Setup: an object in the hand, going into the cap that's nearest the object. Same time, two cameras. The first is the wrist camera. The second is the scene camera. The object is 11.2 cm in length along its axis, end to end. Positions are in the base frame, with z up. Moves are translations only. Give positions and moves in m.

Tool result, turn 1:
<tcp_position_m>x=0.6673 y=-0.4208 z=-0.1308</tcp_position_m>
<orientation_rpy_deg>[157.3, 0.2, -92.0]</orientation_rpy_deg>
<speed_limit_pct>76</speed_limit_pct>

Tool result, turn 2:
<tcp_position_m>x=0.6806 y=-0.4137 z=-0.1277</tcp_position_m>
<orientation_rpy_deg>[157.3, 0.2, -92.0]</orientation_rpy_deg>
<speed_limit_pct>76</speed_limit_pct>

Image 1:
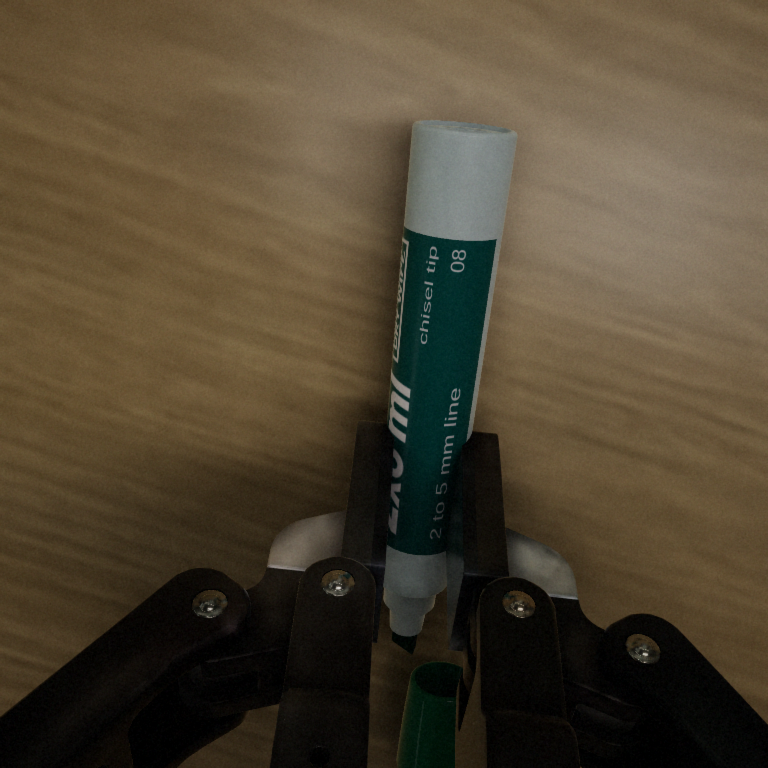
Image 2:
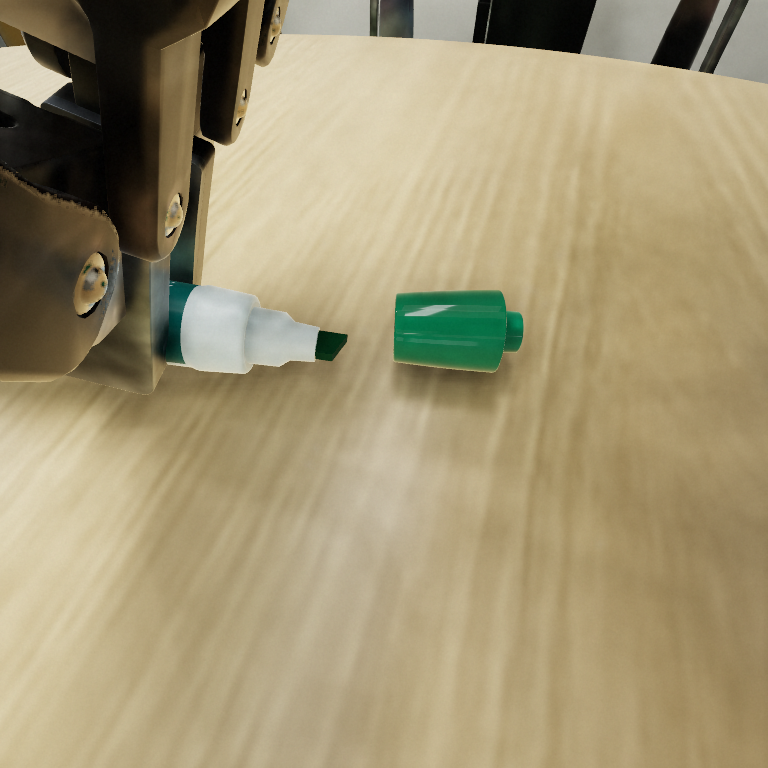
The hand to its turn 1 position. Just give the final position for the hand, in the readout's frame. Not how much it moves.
x=0.6673 y=-0.4208 z=-0.1308
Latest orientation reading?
[157.3, 0.2, -92.0]
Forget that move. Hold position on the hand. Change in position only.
x=0.0000 y=0.0000 z=0.0000
